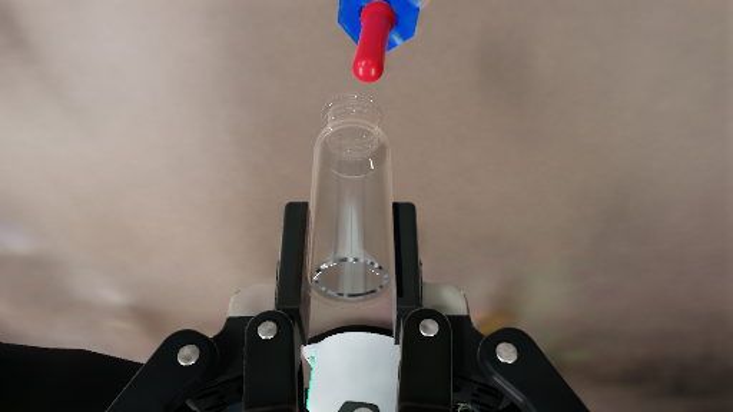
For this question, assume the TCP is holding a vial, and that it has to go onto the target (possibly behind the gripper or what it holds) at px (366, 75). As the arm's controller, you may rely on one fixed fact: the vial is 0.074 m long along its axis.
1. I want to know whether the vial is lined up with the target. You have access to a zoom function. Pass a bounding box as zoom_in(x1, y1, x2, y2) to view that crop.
zoom_in(290, 50, 450, 210)
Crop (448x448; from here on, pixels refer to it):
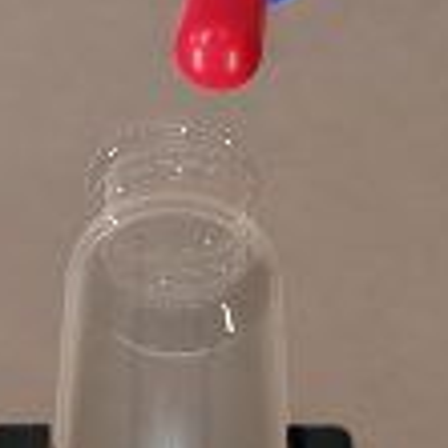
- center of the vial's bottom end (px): (174, 182)
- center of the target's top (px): (213, 70)
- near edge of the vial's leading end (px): (189, 114)
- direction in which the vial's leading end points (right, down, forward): [-0.01, -0.78, 0.62]
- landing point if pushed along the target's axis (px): (196, 85)

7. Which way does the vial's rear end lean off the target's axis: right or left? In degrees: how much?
right, 8 degrees

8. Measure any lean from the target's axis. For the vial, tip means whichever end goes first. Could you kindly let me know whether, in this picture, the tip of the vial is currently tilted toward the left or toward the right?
The tip is tilted toward the left.

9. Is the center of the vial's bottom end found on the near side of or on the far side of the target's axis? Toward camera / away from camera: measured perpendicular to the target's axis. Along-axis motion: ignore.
far side

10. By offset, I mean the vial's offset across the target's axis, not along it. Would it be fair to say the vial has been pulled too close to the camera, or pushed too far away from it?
pushed
